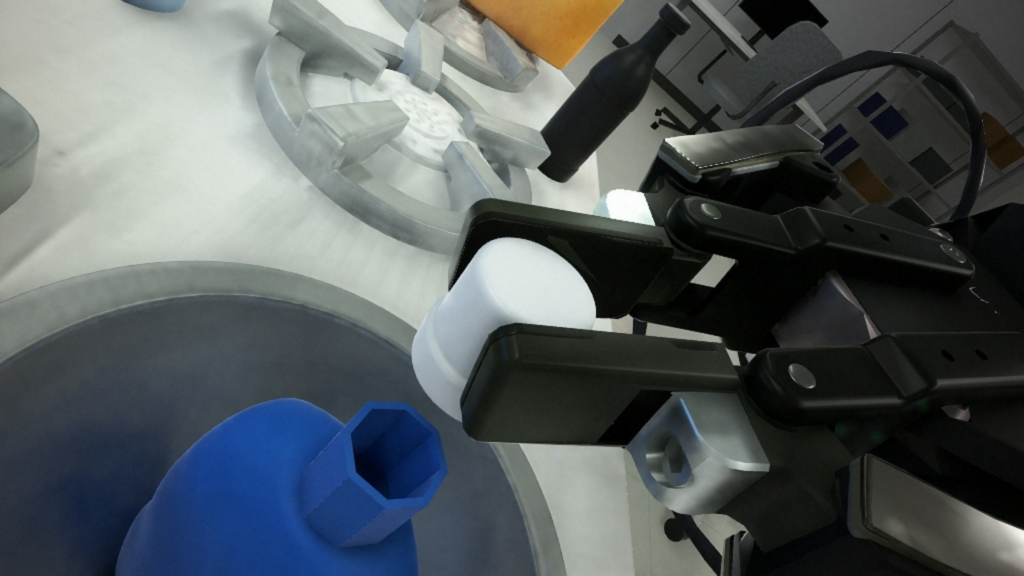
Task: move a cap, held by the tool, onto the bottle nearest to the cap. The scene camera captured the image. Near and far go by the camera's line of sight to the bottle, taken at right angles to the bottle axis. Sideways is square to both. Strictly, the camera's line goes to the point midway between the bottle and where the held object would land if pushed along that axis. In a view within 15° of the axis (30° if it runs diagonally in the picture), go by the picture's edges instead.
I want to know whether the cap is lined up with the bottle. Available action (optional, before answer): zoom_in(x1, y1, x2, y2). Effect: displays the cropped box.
zoom_in(240, 180, 630, 570)
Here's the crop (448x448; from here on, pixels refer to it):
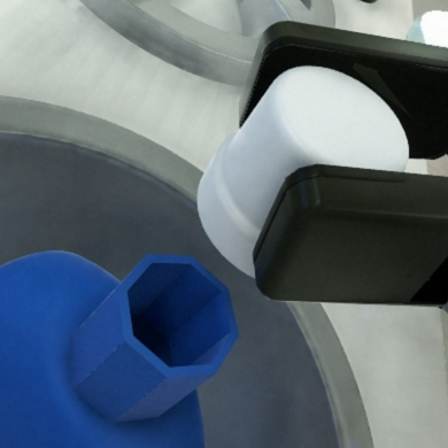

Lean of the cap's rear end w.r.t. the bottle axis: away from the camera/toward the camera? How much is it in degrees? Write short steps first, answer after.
If it were straight, the cap would be seen about 48° from end-on
It's seen about 44° from end-on
Its rear end leans 48 - 44 = 4° toward the camera, so its leading end points away from the camera
So: toward, 4 degrees

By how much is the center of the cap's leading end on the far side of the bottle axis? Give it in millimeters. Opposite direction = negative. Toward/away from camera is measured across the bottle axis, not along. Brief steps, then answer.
Leading end at (273, 216), bottle at (180, 312)
Gap along the axis ≈ 13.1 mm
Pushed straight on, it lands at (229, 255)
Its miss has a component of 73.6 px away from the camera
Scale that way ≈ 5.01 px/mm
Offset = 73.6 / 5.01 = 14.7 mm
So: 14.7

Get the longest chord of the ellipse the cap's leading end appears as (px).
164 px

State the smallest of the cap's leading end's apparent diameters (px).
118 px

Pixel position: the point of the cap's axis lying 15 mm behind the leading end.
(317, 155)

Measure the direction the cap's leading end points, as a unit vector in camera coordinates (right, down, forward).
[-0.45, 0.66, 0.60]

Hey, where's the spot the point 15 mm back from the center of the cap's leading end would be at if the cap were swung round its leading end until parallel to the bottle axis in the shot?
(332, 163)
